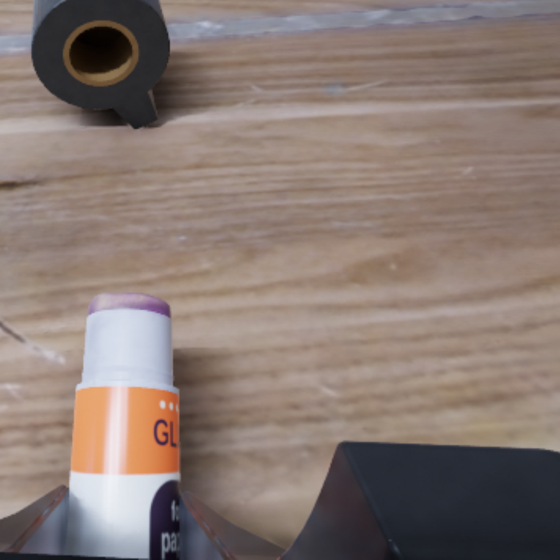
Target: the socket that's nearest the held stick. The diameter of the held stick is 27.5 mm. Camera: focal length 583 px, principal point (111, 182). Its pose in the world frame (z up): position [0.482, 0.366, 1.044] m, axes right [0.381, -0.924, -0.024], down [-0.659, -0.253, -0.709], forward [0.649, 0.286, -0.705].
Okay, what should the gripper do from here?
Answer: Tilt the held stick's rear end 8° to the right and 17° nearer to the camera, pivoting on its leading end. Then slide it straight in.
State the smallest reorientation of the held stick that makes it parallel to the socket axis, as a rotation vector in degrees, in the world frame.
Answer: [-8, 15, 7]
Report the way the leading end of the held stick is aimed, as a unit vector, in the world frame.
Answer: [0.90, 0.32, 0.29]
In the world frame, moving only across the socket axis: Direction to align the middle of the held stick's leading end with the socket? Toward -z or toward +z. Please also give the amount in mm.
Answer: +z, 0.2 mm
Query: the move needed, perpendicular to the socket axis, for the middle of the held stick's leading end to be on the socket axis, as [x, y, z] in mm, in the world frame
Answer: [-0.1, 0.2, 0.2]
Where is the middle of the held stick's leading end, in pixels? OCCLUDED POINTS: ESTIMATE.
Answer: (129, 301)
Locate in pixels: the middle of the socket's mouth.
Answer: (101, 54)
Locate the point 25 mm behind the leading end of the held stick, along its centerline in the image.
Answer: (126, 392)
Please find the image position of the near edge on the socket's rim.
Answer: (97, 26)
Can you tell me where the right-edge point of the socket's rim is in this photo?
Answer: (132, 51)
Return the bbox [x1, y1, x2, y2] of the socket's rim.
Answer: [69, 26, 132, 81]
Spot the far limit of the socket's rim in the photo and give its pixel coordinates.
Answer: (104, 81)
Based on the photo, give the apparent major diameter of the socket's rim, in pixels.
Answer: 64 px
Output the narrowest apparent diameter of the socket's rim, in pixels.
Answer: 55 px
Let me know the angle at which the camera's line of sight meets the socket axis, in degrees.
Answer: 33°
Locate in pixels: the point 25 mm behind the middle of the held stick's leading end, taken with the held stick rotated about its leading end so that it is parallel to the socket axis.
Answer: (138, 383)
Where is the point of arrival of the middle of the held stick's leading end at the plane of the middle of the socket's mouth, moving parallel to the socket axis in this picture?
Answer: (101, 55)
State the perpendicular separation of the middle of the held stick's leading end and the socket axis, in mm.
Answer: 0.3 mm
